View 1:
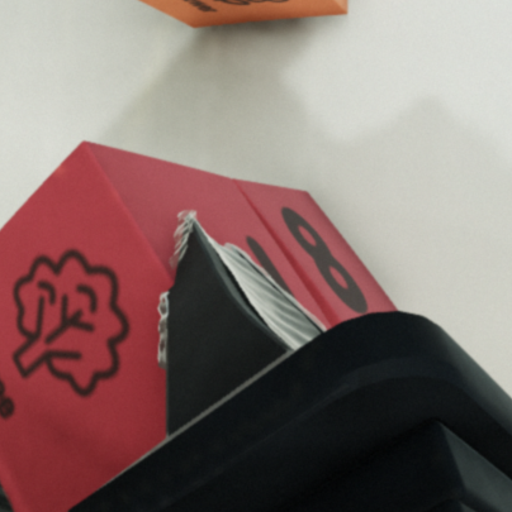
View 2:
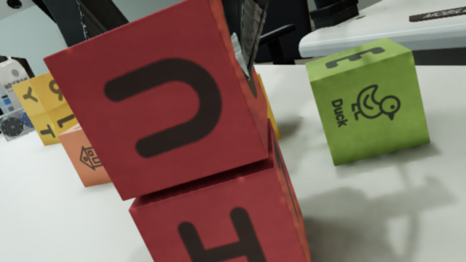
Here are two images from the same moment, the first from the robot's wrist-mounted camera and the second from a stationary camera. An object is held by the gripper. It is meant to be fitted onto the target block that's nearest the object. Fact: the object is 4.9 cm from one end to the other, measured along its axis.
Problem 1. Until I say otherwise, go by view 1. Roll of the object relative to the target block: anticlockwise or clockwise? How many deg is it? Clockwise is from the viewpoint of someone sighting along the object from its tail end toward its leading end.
clockwise, 2°
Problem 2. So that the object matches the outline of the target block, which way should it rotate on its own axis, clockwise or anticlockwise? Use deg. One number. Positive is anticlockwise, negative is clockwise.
2
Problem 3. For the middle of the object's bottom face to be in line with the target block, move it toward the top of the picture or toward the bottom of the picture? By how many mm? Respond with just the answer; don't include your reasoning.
down, 0.2 mm
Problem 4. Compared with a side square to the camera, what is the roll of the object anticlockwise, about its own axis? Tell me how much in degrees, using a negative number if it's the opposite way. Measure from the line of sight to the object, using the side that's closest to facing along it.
24
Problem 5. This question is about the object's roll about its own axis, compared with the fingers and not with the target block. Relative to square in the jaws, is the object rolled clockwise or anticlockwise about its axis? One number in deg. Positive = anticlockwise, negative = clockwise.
-2
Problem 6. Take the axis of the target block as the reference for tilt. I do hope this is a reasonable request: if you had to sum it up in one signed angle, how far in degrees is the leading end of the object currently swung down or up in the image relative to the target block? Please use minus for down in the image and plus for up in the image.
-3°
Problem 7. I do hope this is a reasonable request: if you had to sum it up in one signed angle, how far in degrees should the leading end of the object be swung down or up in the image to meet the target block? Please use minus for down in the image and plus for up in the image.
+3°
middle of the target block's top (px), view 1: (218, 336)
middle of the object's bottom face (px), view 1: (208, 339)
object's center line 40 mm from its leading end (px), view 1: (92, 360)
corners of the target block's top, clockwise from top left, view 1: (90, 313), (232, 175), (374, 364), (205, 483)
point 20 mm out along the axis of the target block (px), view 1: (173, 350)
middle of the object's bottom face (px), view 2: (204, 146)
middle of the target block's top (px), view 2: (208, 157)
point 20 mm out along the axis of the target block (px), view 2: (188, 108)
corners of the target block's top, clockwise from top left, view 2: (162, 150), (269, 117), (275, 167), (126, 210)
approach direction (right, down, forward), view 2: [0.33, 0.89, 0.30]
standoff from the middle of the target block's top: 4.6 mm
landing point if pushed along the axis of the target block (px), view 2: (208, 157)
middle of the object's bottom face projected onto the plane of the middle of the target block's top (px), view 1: (217, 336)
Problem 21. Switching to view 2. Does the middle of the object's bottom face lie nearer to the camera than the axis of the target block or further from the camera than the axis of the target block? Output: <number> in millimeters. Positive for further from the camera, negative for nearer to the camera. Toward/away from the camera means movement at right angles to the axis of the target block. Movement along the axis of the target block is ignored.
-0.3
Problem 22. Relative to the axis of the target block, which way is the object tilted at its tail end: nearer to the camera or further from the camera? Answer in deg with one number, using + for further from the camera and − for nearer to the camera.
-3
